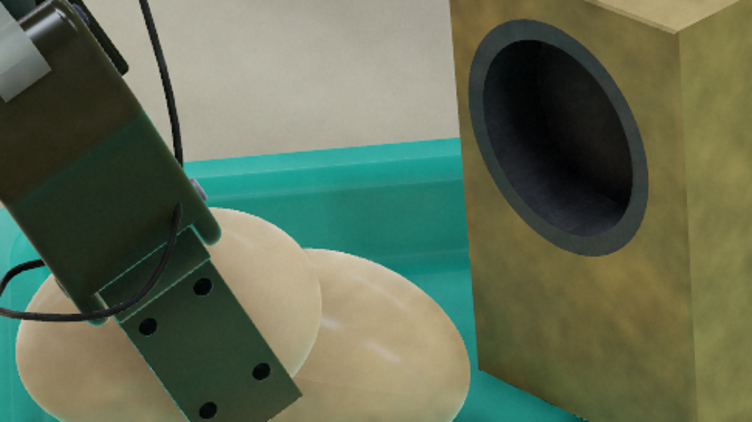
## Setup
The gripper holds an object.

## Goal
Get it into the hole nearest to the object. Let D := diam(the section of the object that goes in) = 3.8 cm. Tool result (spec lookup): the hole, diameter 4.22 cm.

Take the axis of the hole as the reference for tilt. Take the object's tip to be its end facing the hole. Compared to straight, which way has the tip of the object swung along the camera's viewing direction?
Toward the camera
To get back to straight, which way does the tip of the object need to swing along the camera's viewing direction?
Away from the camera
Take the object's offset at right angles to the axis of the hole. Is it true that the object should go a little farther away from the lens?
No
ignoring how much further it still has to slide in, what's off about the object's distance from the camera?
it's too far
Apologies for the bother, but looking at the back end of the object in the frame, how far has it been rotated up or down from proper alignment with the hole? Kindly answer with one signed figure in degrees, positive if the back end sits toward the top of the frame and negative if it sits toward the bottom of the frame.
+9.0°
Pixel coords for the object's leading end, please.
(314, 278)
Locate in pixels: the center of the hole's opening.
(556, 138)
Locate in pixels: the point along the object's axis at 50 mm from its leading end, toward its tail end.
(69, 357)
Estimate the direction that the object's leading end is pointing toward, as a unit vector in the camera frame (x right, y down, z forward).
[0.91, -0.29, 0.30]
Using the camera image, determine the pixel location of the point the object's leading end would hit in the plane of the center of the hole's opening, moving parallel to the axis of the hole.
(539, 161)
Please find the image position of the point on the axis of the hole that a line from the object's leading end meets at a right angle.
(330, 254)
